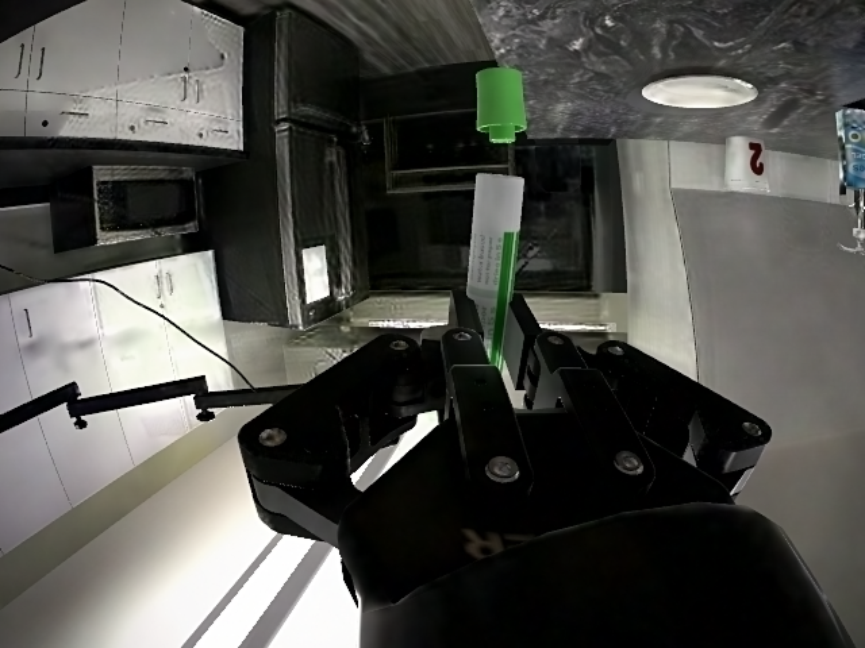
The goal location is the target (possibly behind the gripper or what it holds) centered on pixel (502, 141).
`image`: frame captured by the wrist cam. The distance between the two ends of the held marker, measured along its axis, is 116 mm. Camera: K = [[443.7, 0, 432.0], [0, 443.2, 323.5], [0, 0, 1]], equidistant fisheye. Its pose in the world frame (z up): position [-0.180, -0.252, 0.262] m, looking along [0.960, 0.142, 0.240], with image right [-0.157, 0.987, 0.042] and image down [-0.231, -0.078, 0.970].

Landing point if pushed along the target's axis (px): (498, 137)
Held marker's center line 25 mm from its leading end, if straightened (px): (502, 245)
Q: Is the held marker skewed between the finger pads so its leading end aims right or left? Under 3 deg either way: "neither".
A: neither
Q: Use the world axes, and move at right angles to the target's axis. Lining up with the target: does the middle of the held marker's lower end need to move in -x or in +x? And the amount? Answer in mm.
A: +x, 8.6 mm
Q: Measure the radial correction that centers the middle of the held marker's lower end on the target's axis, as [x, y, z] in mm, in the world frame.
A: [8.6, 4.2, 0.0]
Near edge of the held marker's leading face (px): (499, 175)
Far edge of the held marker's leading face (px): (500, 174)
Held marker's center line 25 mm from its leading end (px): (494, 244)
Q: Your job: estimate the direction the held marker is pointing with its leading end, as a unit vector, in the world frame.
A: [-0.14, 0.08, -0.99]
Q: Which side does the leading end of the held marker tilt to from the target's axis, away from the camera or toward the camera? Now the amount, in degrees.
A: Toward, 6 deg
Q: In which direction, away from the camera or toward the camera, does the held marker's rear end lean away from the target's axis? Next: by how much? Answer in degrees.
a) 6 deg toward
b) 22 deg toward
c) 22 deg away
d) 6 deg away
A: d
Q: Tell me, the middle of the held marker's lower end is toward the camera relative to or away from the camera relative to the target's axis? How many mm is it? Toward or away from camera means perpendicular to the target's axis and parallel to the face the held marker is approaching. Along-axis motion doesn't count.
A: Hard to tell from this view: probably between 21.0 mm toward and 7.0 mm toward. A closer look or another angle would help.
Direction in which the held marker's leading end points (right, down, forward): [0.06, -0.93, -0.36]
